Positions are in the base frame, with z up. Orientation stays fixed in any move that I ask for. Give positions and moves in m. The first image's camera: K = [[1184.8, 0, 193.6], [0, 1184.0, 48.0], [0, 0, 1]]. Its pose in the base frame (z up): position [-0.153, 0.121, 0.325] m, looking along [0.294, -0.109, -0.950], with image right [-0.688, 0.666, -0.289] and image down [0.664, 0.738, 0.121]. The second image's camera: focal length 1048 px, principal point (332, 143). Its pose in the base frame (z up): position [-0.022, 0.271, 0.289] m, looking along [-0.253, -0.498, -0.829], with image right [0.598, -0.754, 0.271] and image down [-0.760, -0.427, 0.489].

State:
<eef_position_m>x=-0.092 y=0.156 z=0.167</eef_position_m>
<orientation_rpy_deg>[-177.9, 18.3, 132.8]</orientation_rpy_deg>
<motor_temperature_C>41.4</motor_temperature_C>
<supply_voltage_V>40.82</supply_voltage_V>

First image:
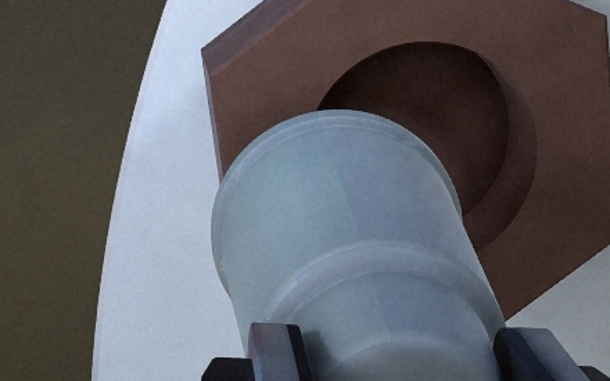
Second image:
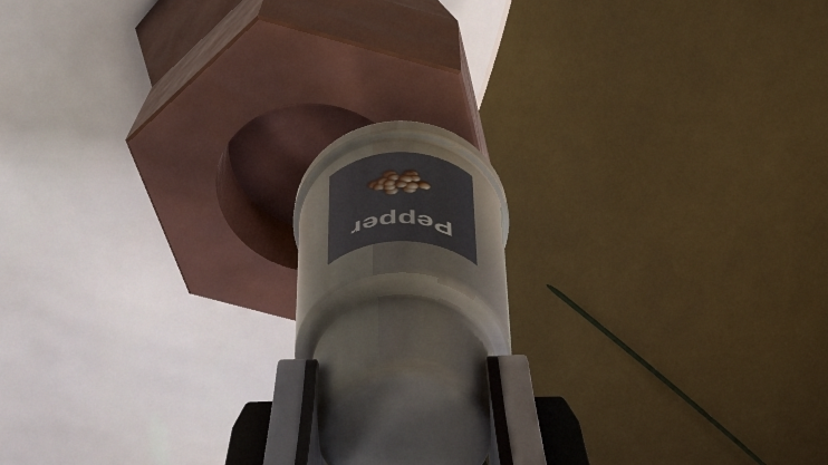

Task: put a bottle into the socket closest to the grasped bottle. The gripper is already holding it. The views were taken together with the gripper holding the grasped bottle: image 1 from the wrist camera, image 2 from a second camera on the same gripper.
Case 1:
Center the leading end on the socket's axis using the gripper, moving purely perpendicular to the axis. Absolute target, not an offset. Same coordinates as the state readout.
x=-0.112 y=0.166 z=0.160
